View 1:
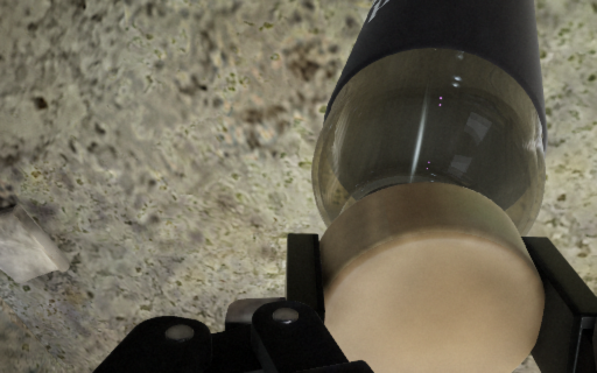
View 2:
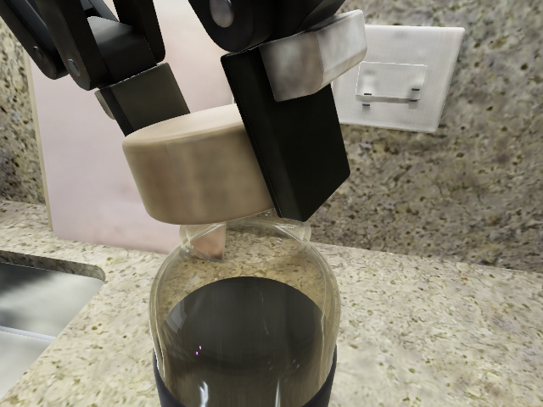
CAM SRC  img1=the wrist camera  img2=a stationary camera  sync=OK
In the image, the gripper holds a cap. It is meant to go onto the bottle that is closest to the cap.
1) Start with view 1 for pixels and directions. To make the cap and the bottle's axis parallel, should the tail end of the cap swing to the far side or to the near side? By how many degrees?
Far side, 4 degrees
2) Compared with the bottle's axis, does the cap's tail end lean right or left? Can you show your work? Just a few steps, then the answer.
Leading end at (415, 267)
20 mm back along its center line: (429, 324)
If it were straight, that would be at (406, 326)
The difference has a component of 22.5 px right
At about 4.72 px/mm, that's 22.5 / 4.72 = 4.8 mm
Its tail end leans asin(4.8 / 20) = 14° that way, so its leading end points left
Answer: Right
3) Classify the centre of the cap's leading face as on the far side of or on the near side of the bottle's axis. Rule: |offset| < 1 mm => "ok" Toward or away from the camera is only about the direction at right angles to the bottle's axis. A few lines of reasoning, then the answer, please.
View 1: leading end at (415, 267), bottle at (413, 242)
View 2: leading end at (234, 188), bottle at (246, 225)
Let g be the gap along the axis, d the offset away from view 1's camera, and s the offset to the right in view 1
s ≈ 1.6 mm
In view 1 it looks 5.9 mm out along the axis: 0.62 g + 0.79 d - 0.01 s = 5.9
In view 2 it looks -3.5 mm across the axis (right is positive): 0.71 d - 0.7 s = -3.5
Solving: g = 13.8 mm, d = -3.4 mm
Answer: Near side
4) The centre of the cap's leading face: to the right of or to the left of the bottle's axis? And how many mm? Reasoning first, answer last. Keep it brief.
Leading end at (415, 267), bottle at (413, 242)
Gap along the axis ≈ 13.8 mm
Pushed straight on, it lands at (421, 233)
Its miss has a component of 6.1 px right
Scale that way ≈ 3.95 px/mm
Offset = 6.1 / 3.95 = 1.5 mm
Answer: Right, 1.5 mm
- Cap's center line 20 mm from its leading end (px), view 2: (217, 119)
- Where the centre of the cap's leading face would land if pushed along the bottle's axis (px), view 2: (235, 227)
